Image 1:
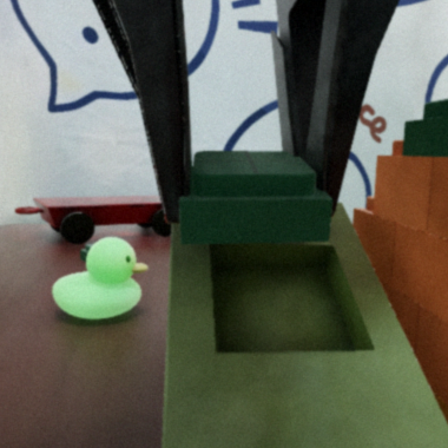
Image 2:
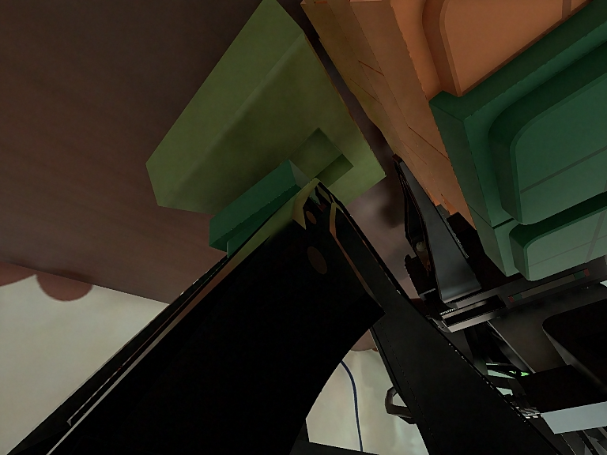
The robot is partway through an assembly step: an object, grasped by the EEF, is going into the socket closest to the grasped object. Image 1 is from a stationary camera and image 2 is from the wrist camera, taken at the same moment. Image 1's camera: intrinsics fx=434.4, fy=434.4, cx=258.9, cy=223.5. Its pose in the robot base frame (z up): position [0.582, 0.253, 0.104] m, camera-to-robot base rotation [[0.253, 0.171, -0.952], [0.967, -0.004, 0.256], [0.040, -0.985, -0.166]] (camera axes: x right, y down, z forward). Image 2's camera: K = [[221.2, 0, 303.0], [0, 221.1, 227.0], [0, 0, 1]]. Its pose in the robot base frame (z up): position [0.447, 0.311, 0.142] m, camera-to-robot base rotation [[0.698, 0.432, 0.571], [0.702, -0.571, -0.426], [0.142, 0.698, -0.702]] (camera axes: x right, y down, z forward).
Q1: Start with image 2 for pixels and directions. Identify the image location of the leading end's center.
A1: (281, 215)

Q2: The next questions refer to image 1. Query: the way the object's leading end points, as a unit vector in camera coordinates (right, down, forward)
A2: [-0.03, 0.94, 0.34]

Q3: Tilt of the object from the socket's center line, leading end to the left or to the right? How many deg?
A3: 10° right

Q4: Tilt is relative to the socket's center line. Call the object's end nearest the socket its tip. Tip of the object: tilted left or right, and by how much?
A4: Right by 10°

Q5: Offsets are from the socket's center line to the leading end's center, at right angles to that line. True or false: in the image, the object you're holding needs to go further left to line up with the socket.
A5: False

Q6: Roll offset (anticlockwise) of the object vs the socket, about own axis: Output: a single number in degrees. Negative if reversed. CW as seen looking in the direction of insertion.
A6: -2

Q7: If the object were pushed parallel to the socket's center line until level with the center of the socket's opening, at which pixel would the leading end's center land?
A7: (243, 254)

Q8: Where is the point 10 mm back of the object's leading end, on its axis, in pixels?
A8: (250, 178)

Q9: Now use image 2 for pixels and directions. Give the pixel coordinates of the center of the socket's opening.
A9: (303, 181)

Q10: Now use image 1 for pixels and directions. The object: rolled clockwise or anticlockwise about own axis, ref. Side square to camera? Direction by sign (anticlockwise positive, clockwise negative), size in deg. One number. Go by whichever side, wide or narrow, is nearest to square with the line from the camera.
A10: 6

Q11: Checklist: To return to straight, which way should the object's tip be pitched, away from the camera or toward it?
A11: The tip should be pitched 16° away from the camera.

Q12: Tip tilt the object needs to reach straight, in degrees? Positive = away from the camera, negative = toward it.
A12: +16°

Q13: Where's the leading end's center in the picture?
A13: (249, 218)

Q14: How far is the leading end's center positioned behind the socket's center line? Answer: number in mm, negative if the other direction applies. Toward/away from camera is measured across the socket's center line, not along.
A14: 9.5

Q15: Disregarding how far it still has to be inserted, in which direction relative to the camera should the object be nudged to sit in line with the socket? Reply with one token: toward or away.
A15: toward

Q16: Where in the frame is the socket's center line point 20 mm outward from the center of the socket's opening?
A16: (302, 225)

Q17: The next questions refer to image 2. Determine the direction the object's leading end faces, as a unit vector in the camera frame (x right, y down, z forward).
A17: [-0.22, -0.79, 0.57]

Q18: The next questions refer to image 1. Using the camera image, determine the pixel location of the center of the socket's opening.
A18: (284, 290)

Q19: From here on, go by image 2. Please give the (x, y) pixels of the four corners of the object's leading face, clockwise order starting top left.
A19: (208, 220), (288, 158), (342, 211), (276, 250)

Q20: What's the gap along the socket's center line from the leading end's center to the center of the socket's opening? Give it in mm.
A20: 11.7 mm

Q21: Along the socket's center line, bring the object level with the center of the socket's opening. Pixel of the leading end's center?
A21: (266, 188)

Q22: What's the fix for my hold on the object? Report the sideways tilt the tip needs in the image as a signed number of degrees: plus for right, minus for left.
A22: -11°
